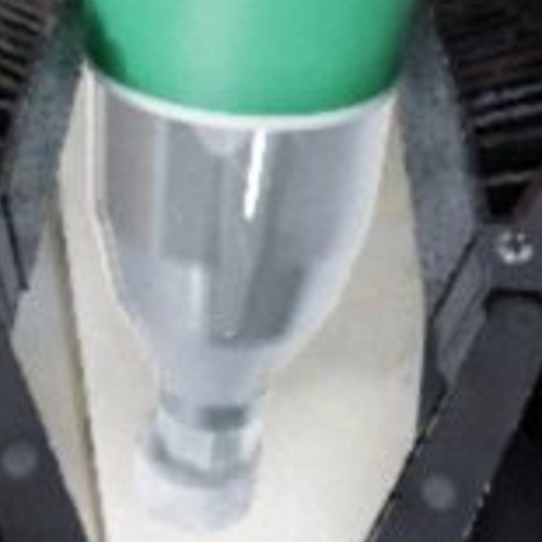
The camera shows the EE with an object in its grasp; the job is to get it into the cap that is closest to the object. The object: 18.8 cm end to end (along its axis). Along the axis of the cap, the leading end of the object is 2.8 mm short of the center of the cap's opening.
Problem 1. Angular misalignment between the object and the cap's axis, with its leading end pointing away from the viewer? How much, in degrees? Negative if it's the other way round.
+0.1
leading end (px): (208, 430)
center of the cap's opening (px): (199, 439)
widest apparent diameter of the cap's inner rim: 107 px
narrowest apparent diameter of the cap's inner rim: 80 px
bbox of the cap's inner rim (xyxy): [145, 400, 252, 482]
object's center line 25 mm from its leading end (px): (216, 346)
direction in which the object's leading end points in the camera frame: [-0.07, 0.88, 0.47]
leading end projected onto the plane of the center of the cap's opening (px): (208, 439)
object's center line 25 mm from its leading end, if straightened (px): (217, 346)
